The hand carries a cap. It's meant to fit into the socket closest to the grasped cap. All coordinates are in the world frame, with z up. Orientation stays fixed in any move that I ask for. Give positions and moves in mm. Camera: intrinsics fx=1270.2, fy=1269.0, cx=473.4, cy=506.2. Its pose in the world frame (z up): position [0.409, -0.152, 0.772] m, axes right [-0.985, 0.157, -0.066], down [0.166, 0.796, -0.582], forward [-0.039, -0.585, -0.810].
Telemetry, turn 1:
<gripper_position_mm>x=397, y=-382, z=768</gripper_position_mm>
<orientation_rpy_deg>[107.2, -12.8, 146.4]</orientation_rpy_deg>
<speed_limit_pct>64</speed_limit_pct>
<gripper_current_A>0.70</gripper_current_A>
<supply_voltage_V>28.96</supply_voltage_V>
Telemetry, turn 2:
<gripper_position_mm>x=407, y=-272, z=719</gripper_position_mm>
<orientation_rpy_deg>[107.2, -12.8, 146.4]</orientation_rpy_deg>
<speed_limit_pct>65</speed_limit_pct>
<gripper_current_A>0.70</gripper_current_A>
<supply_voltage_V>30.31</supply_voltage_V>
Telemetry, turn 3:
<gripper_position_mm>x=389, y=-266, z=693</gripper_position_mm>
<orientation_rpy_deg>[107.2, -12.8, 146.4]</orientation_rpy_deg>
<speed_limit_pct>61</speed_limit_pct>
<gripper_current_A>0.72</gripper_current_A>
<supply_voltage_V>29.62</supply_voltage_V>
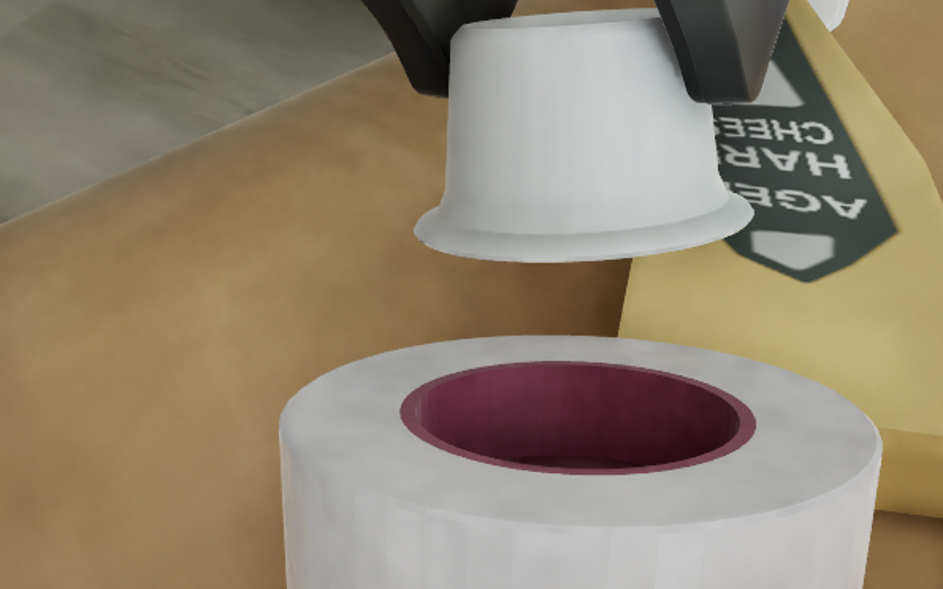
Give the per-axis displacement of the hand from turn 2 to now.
x=-18, y=6, z=-26
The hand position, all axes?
x=389, y=-266, z=693
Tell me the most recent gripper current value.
0.72 A
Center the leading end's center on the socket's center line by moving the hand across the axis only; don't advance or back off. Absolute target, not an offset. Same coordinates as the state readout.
x=388, y=-267, z=692
